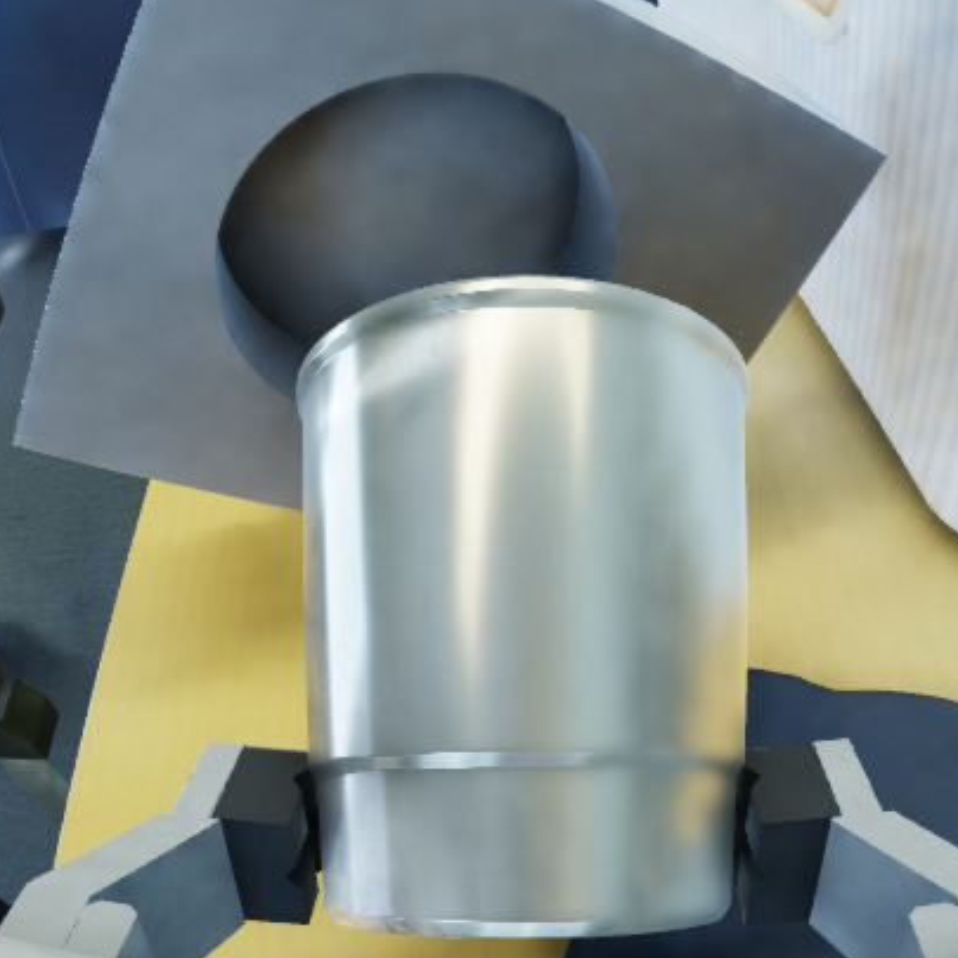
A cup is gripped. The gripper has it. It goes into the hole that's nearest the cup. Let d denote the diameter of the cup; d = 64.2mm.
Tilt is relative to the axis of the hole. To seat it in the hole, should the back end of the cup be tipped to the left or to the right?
right

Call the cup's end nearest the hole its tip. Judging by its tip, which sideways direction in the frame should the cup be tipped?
Left

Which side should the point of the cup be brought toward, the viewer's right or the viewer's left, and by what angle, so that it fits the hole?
The viewer's left, 18°

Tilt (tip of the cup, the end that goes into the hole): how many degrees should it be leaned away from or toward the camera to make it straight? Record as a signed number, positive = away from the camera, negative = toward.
18°

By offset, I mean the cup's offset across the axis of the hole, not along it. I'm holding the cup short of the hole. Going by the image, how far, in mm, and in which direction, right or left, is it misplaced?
7.0 mm, right

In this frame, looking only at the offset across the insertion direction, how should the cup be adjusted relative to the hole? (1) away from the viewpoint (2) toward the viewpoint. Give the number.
2

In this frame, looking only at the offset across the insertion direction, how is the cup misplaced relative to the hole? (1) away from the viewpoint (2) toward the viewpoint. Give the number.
1

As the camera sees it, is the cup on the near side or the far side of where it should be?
the far side
